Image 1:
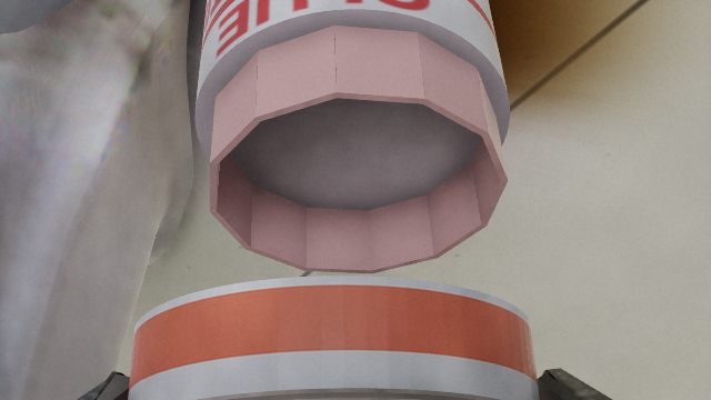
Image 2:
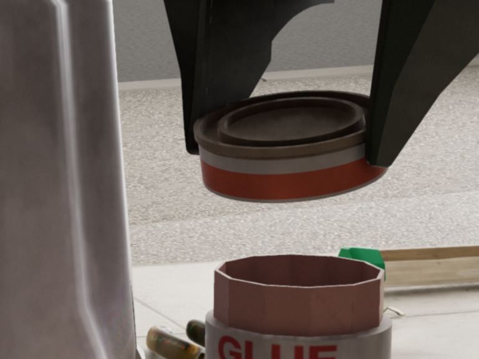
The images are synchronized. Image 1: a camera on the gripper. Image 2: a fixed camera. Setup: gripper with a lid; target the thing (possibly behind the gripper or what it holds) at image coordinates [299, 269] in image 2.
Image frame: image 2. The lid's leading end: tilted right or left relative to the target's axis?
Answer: right

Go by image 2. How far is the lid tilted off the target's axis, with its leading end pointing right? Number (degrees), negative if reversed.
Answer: 7

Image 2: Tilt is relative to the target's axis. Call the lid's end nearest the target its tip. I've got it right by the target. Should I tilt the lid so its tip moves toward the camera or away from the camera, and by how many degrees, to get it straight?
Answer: Tip toward the camera, 10°

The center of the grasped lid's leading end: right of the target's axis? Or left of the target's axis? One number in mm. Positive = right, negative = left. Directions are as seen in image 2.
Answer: -2

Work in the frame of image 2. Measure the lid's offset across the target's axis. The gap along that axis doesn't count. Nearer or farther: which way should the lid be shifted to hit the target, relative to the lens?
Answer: Nearer

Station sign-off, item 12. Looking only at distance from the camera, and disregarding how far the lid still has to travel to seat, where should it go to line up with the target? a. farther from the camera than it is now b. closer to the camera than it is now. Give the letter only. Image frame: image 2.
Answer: b
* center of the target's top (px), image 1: (357, 196)
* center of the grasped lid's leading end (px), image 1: (334, 340)
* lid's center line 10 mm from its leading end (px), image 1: (335, 398)
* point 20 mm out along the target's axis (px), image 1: (361, 280)
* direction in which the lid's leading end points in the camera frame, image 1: [-0.02, -0.91, 0.42]
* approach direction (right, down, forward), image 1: [-0.04, -0.80, 0.60]
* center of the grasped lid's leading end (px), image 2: (295, 171)
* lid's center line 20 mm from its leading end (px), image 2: (290, 118)
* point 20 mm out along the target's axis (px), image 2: (301, 214)
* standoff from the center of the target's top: 35 mm
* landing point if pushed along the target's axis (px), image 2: (293, 265)
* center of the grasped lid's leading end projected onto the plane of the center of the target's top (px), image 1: (330, 183)
